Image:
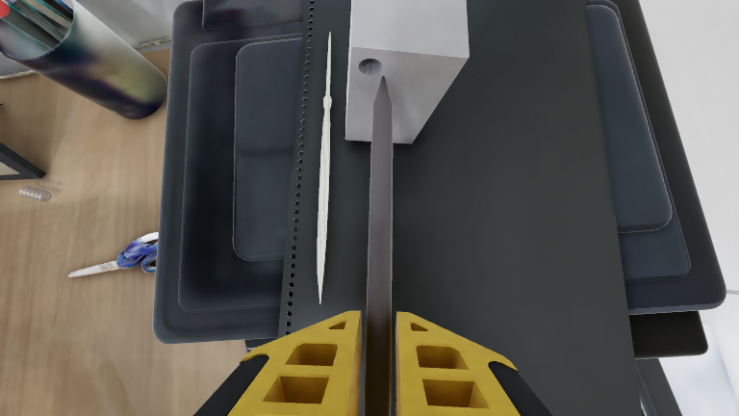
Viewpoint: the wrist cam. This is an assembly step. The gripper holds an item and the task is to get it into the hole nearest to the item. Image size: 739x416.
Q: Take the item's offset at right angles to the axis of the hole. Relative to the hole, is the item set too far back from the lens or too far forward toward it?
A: Too far back from the lens, 2.6 mm.
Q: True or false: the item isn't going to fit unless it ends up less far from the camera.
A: True
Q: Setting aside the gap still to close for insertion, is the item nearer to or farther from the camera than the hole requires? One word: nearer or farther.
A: farther
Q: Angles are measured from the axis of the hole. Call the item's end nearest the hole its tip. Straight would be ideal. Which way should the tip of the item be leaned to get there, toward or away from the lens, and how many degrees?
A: Toward the lens, 3.8°
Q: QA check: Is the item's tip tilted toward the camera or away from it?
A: The tip is tilted 3.8° away from the camera.
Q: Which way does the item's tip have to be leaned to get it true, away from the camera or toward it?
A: Toward
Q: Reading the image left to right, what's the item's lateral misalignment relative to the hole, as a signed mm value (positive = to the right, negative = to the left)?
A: +5.3 mm
